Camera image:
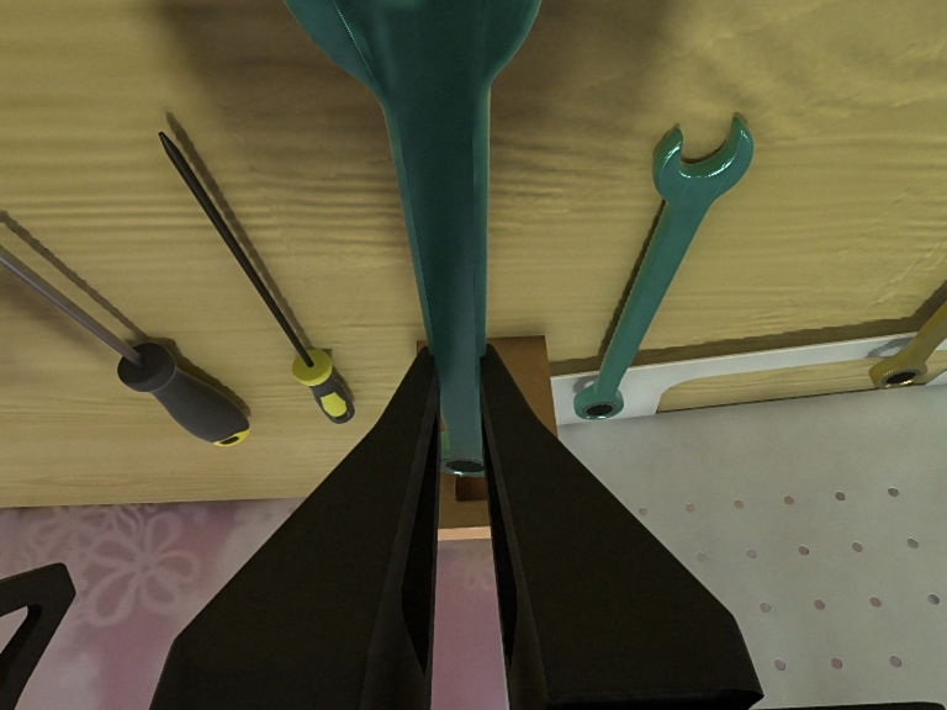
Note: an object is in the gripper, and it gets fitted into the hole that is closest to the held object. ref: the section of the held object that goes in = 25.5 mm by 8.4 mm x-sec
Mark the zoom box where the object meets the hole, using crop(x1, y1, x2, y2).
crop(330, 370, 580, 620)
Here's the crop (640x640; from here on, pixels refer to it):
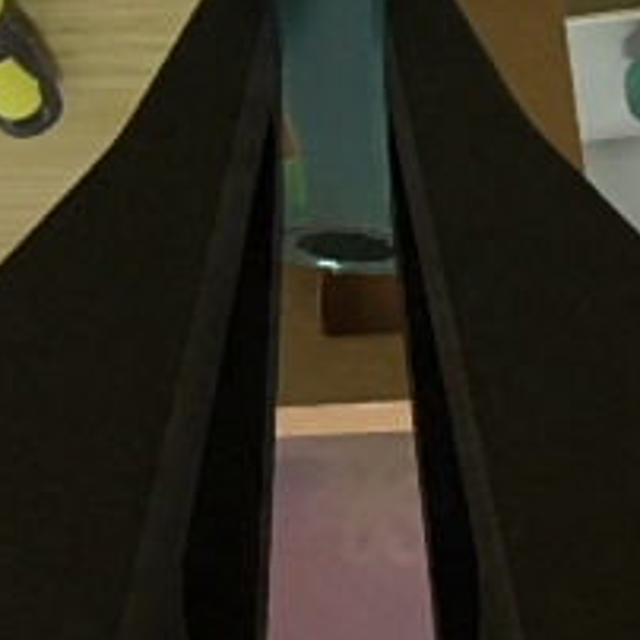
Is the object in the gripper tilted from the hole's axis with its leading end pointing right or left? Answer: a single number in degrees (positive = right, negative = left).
0
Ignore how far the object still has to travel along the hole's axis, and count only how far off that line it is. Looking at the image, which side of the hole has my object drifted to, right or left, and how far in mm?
Left, 9.8 mm
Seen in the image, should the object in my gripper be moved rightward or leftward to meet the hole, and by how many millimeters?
Rightward, 9.8 mm
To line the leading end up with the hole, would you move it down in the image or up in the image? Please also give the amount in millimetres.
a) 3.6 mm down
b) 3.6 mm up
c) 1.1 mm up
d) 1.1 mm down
a
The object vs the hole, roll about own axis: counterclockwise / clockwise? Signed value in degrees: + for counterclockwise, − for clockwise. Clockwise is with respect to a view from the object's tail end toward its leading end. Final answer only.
-8
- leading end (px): (351, 245)
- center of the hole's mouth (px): (419, 288)
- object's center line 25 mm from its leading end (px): (347, 188)
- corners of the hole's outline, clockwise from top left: (315, 249), (517, 240), (525, 328), (317, 338)
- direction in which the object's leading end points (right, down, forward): [0.01, 0.48, 0.88]
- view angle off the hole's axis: 14°
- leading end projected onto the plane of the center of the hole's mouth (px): (352, 264)
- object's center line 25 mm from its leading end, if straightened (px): (347, 189)
